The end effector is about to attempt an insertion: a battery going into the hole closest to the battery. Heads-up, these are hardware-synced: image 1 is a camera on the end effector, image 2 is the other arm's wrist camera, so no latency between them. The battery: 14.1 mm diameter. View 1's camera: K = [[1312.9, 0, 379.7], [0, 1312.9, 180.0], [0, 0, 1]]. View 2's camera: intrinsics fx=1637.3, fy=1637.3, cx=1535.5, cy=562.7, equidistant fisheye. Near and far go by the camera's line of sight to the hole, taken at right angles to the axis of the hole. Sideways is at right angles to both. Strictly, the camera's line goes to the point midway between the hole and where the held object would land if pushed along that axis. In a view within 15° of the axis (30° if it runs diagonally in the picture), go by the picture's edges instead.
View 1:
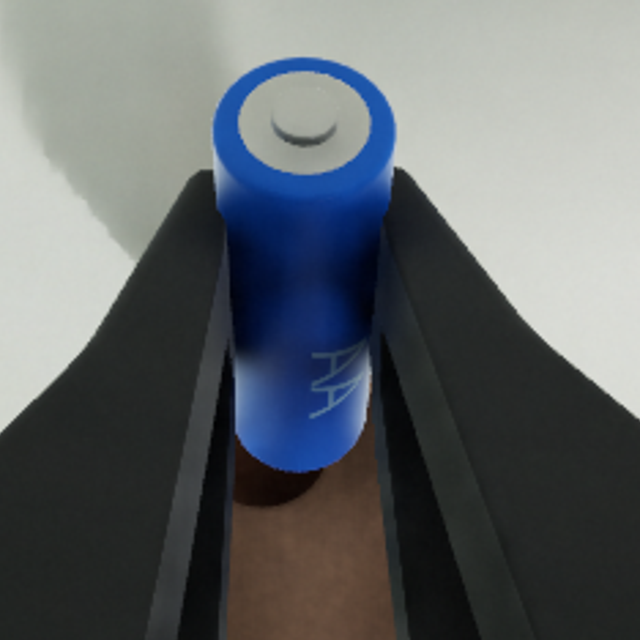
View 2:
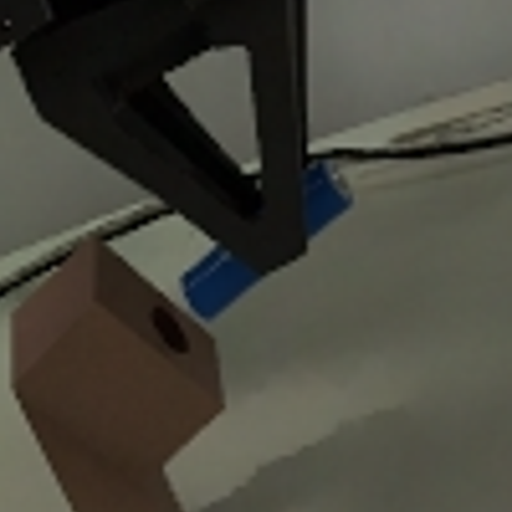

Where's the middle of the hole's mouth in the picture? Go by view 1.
(263, 444)

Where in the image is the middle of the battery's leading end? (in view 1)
(299, 413)

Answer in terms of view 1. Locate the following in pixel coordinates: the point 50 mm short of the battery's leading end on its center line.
(304, 114)

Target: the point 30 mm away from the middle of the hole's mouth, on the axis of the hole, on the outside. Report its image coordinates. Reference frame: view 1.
(258, 317)

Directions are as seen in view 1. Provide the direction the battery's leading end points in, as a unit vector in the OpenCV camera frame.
[-0.06, 0.59, 0.80]

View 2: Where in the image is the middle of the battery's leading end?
(195, 299)

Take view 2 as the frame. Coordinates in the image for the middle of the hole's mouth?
(169, 329)

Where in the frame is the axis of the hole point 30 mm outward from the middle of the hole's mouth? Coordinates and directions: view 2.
(250, 255)

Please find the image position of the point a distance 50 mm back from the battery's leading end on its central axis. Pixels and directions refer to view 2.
(341, 179)

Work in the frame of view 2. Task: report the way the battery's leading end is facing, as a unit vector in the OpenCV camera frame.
[-0.80, 0.55, -0.22]

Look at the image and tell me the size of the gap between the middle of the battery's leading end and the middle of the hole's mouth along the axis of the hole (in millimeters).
12.5 mm

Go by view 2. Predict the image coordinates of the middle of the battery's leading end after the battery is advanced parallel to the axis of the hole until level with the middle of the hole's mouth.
(162, 330)

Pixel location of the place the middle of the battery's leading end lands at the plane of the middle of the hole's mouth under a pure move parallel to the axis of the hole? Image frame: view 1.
(298, 459)

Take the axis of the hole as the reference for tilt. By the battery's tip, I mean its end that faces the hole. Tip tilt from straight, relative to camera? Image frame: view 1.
2° toward the camera.

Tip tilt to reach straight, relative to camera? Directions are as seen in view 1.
2° away from the camera.

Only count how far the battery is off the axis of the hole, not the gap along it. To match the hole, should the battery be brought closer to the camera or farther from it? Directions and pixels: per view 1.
Farther

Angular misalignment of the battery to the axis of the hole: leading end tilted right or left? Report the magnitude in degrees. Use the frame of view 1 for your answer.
0°

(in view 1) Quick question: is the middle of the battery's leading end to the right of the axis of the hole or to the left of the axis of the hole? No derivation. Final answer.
Right

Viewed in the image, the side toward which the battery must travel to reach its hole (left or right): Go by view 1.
Left
